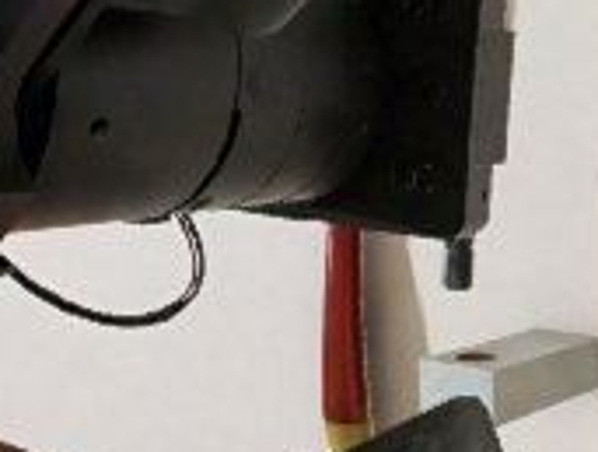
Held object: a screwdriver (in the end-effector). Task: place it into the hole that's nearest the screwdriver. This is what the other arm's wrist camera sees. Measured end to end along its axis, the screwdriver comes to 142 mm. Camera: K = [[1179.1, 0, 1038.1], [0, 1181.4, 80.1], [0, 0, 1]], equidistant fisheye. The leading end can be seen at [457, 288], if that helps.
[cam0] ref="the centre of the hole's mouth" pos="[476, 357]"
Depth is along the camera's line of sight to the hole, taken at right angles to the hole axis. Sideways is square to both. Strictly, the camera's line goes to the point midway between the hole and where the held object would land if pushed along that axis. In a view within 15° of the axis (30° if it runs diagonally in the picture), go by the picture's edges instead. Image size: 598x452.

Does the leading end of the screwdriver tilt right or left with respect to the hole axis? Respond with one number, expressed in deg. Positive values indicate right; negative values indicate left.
-2
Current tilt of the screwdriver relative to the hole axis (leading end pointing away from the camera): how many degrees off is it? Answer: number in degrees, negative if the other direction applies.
+3
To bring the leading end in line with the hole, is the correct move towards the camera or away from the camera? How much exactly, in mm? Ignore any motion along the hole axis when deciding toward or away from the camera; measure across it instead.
Unclear from this view: probably between 10 mm towards and 12 mm away. A closer look or another angle would help.
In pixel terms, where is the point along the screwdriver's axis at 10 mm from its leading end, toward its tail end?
[458, 256]
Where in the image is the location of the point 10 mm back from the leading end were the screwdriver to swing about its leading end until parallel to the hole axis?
[457, 256]
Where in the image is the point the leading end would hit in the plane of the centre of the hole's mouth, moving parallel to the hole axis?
[459, 361]
